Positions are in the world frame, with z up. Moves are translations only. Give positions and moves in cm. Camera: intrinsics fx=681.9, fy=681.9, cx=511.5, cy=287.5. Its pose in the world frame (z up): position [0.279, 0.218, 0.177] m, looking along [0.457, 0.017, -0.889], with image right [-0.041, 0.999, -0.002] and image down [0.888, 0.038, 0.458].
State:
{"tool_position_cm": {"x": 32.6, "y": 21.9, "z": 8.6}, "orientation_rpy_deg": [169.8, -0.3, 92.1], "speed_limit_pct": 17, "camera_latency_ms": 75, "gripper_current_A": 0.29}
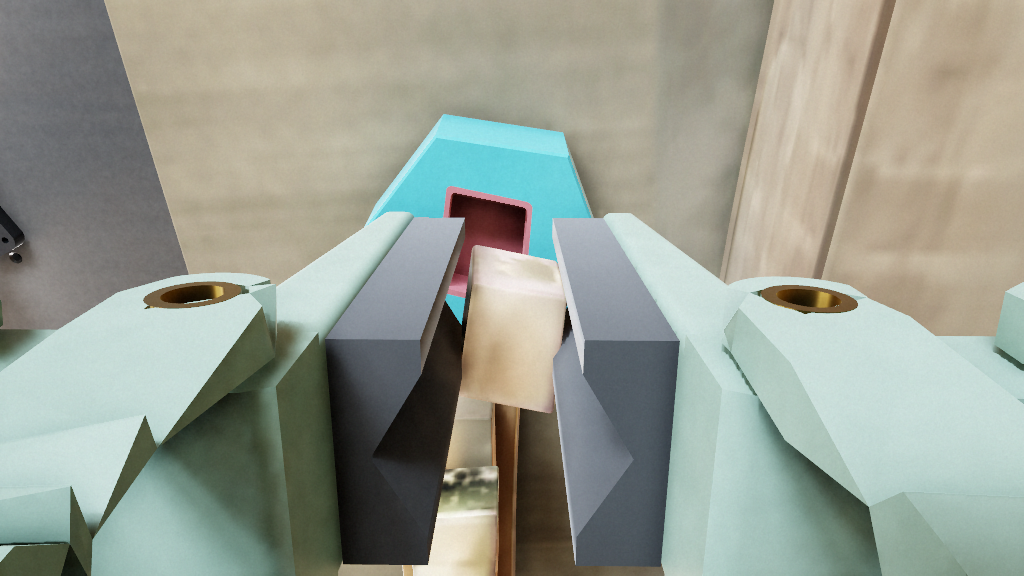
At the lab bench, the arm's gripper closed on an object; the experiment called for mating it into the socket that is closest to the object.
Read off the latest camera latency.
75 ms
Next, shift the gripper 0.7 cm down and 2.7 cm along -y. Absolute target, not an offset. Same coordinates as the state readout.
{"x": 32.6, "y": 19.2, "z": 7.9}
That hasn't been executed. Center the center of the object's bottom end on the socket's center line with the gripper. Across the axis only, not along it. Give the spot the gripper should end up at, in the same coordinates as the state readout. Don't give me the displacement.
{"x": 32.9, "y": 21.4, "z": 8.6}
